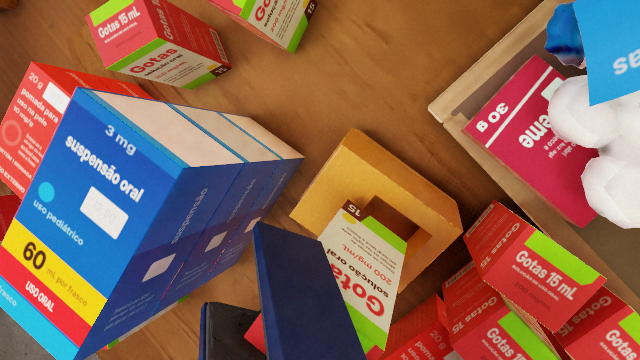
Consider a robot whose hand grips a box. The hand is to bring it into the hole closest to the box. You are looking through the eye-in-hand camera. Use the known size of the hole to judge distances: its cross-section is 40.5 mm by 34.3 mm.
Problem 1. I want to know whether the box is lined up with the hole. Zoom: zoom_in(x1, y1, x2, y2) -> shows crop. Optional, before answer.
zoom_in(250, 120, 450, 320)
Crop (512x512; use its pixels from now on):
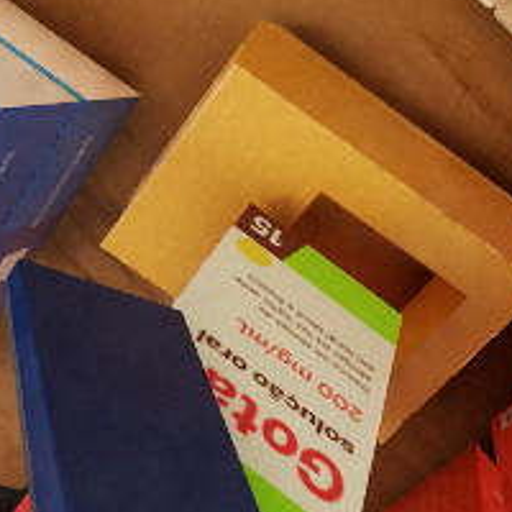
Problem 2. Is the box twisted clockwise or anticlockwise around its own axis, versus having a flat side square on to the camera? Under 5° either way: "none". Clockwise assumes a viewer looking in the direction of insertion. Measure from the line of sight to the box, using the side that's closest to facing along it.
Clockwise
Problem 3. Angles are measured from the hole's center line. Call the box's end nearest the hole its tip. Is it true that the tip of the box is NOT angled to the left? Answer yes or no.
yes
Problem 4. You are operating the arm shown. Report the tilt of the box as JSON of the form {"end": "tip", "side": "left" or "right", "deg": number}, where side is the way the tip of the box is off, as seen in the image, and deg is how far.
{"end": "tip", "side": "right", "deg": 5}
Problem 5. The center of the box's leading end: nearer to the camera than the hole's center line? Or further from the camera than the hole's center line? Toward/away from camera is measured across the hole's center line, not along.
Nearer
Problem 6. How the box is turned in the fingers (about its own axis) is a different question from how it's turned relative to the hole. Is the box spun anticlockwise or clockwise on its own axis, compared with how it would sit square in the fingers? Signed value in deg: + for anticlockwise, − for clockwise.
0
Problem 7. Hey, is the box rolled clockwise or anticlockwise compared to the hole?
Anticlockwise
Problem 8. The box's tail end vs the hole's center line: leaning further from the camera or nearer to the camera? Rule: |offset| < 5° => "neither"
Nearer
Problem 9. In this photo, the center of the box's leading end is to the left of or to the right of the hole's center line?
Left
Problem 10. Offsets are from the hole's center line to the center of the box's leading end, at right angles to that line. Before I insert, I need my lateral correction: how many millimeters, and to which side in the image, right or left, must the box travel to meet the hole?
13.4 mm, right
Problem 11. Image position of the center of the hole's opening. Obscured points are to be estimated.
(347, 295)
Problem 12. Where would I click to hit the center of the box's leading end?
(281, 313)
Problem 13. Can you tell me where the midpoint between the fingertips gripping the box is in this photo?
(26, 403)
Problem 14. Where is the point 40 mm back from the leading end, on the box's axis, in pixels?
(237, 402)
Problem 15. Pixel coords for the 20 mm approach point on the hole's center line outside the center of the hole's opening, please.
(341, 343)
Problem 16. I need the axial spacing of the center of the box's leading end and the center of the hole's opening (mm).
15.9 mm
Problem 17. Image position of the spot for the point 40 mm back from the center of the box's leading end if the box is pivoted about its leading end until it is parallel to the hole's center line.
(253, 429)
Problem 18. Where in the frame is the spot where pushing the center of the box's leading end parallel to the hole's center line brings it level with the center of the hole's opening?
(290, 277)
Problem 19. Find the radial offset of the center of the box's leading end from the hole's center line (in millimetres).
13.5 mm
